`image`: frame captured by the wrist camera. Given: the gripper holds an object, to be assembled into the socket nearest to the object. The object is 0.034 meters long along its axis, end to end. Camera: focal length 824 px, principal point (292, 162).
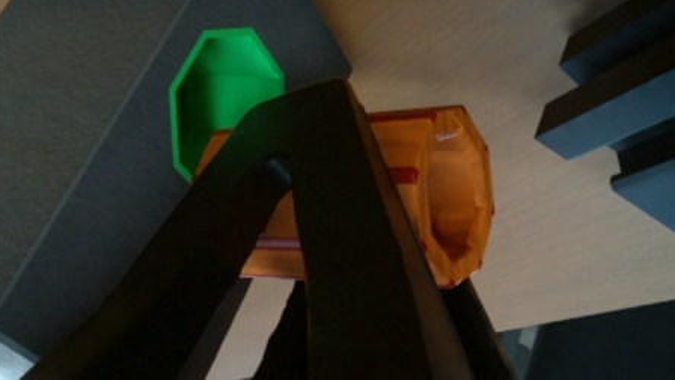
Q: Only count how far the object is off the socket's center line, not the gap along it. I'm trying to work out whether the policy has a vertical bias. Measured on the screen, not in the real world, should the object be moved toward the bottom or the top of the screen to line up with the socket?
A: Top
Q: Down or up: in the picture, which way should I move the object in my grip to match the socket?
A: up
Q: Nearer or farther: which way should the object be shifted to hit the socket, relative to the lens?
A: Farther
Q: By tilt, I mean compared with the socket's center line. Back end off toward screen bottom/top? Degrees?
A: Toward screen top, 7°
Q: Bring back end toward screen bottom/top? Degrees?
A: Toward screen bottom, 7°
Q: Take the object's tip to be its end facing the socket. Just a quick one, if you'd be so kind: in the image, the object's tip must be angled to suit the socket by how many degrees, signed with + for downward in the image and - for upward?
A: -7°
